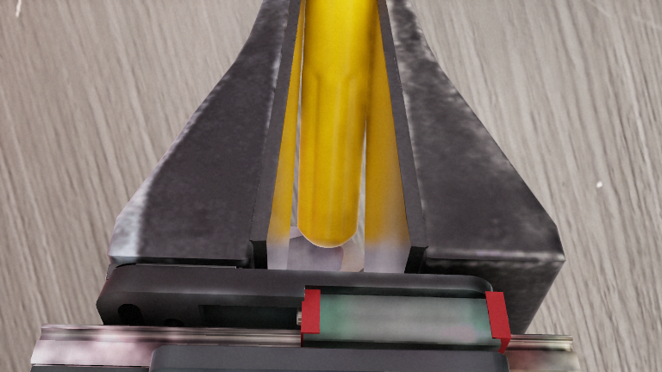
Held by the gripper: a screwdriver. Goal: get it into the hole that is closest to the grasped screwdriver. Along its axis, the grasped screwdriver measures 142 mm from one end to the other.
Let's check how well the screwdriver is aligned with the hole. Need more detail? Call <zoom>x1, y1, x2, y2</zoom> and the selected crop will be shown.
<zoom>120, 2, 490, 372</zoom>
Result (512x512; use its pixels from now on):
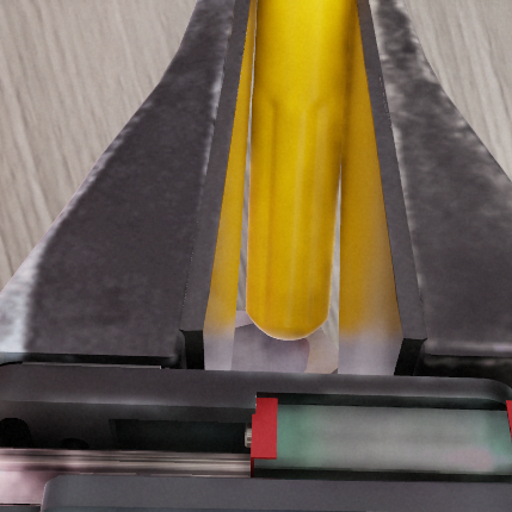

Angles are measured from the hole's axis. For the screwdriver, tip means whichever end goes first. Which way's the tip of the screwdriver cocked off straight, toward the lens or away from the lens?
Toward

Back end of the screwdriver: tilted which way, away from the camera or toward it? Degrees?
Away from the camera, 4°

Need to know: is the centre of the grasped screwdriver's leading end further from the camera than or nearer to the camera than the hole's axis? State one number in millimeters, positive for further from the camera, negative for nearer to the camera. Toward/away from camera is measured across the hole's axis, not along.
+2.7

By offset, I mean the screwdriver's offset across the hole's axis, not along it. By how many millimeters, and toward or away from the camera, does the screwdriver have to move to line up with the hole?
2.7 mm toward the camera.

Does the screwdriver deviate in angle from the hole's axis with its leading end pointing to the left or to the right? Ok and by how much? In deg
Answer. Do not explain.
4° left

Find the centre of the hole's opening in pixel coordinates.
(254, 354)

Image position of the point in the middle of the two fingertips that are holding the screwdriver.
(300, 34)

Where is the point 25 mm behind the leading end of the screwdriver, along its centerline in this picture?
(293, 215)

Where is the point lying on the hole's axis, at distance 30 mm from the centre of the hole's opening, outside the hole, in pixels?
(248, 216)

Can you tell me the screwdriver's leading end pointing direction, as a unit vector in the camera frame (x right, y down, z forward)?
[-0.05, 0.90, 0.43]

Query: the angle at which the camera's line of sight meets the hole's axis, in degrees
55

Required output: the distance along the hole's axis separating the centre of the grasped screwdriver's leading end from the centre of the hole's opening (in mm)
2.7

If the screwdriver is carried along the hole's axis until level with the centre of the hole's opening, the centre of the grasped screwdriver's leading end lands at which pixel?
(287, 345)
